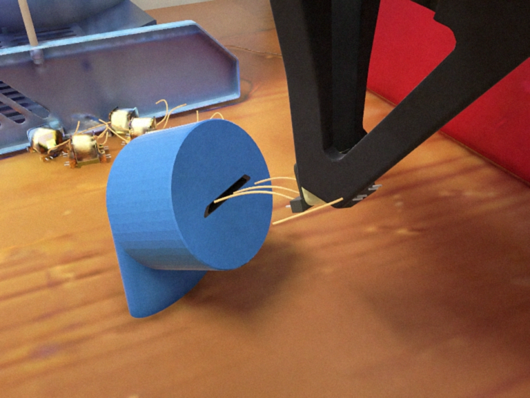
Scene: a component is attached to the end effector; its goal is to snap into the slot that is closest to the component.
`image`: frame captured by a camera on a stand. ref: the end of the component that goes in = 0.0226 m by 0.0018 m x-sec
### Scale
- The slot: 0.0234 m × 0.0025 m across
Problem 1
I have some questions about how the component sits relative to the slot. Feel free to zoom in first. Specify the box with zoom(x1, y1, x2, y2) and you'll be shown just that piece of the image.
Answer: zoom(190, 140, 320, 270)
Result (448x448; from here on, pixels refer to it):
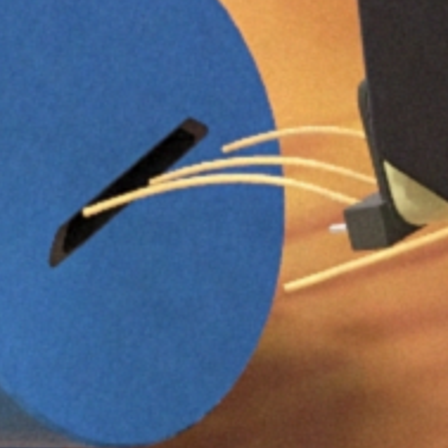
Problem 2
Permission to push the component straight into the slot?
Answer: No. Turn the component 13° counterclockwise, as seen from its back end. Then push it straight in.
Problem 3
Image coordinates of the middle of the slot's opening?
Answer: (129, 185)
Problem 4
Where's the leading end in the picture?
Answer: (157, 178)
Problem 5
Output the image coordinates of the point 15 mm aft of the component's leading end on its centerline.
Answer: (277, 161)
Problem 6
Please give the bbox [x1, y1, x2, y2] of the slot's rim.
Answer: [62, 128, 194, 248]
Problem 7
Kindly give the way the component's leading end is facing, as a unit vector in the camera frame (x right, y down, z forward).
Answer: [-0.78, 0.10, 0.62]
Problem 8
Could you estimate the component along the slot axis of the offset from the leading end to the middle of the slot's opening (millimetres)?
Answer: 4 mm
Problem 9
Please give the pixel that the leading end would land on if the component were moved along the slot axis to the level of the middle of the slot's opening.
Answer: (130, 181)
